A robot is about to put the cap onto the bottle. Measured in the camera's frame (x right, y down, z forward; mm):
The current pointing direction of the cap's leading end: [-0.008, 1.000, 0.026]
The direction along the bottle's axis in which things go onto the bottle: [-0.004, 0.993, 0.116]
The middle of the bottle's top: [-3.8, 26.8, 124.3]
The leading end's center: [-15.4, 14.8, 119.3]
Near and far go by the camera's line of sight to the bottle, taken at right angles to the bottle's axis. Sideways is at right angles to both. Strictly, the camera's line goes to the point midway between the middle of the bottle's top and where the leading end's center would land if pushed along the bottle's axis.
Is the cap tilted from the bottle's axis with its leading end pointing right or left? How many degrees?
left, 1°
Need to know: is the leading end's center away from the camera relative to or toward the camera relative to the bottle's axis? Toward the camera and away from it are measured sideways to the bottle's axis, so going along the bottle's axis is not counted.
toward
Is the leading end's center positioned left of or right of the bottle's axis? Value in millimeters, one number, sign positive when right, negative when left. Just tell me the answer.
-11.9
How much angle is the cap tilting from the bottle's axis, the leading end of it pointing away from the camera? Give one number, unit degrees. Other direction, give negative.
-5
